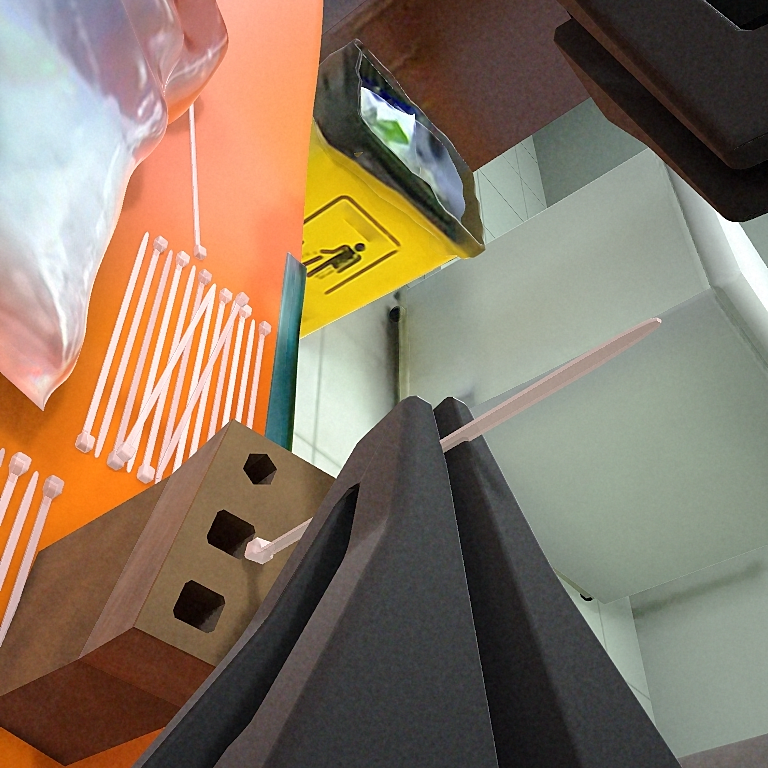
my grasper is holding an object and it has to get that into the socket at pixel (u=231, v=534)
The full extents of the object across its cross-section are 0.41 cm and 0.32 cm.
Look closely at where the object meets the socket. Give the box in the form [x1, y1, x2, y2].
[190, 450, 360, 620]
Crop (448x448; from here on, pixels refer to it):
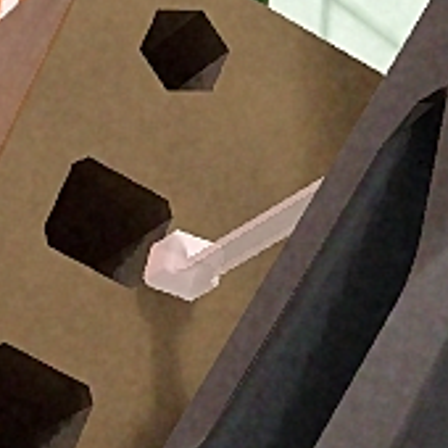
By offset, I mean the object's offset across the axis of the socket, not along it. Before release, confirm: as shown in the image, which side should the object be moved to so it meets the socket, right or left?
Left
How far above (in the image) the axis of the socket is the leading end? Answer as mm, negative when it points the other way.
-3.2
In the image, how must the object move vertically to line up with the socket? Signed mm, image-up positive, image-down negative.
+3.2 mm
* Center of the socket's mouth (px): (109, 222)
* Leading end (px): (171, 273)
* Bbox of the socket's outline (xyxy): [37, 150, 177, 294]
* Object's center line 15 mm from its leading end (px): (264, 217)
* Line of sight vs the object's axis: 27°
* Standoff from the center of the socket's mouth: 1.0 mm
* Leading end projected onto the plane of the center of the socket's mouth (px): (165, 276)
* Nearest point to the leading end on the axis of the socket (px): (114, 218)
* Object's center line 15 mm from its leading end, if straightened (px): (266, 217)
